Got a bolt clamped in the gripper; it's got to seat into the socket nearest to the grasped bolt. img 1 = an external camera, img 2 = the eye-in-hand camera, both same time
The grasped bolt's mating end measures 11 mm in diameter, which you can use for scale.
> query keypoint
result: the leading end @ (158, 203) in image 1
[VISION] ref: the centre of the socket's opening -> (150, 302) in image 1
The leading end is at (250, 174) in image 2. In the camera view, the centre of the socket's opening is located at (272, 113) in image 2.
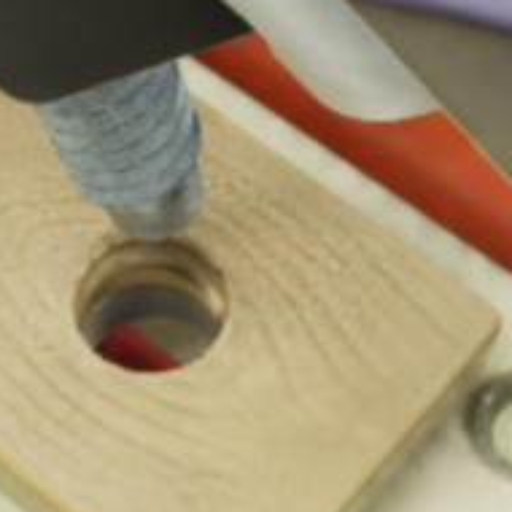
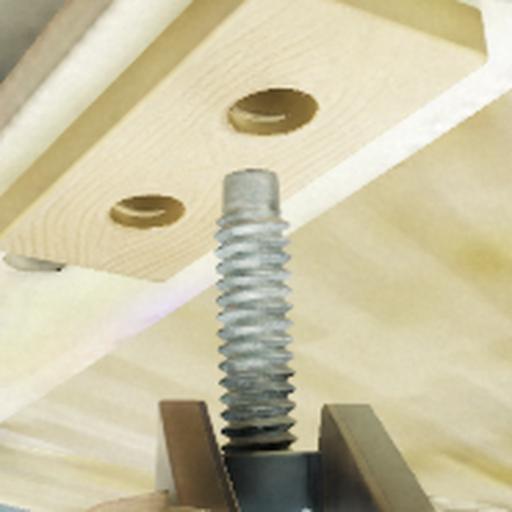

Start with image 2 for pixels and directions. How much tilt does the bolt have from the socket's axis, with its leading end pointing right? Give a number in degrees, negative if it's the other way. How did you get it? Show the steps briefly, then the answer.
Leading end at (250, 174)
30 mm back along its center line: (256, 373)
If it were straight, that would be at (265, 362)
The difference has a component of 10.7 px left
At about 7.0 px/mm, that's 10.7 / 7.0 = 1.5 mm
Its rear end leans asin(1.5 / 30) = 3° that way, so its leading end points right
So: 3
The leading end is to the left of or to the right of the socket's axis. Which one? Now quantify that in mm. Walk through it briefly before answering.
Leading end at (250, 174), socket at (272, 113)
Gap along the axis ≈ 10.2 mm
Pushed straight in, it lands at (245, 115)
Its miss has a component of 27.7 px left
Scale that way ≈ 6.66 px/mm
Offset = 27.7 / 6.66 = 4.2 mm
So: left, 4.2 mm
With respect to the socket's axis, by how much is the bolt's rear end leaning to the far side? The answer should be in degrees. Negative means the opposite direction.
15
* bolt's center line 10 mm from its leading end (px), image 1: (127, 133)
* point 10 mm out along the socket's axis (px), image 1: (150, 247)
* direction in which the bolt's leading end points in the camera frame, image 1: [0.25, 0.41, 0.88]
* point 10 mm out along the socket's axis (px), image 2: (278, 171)
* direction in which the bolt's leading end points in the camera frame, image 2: [-0.02, -1.00, 0.08]
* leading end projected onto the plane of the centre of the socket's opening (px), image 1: (157, 261)
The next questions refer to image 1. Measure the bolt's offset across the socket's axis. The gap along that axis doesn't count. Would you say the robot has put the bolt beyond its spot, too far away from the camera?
Yes
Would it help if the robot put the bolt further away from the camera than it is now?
No
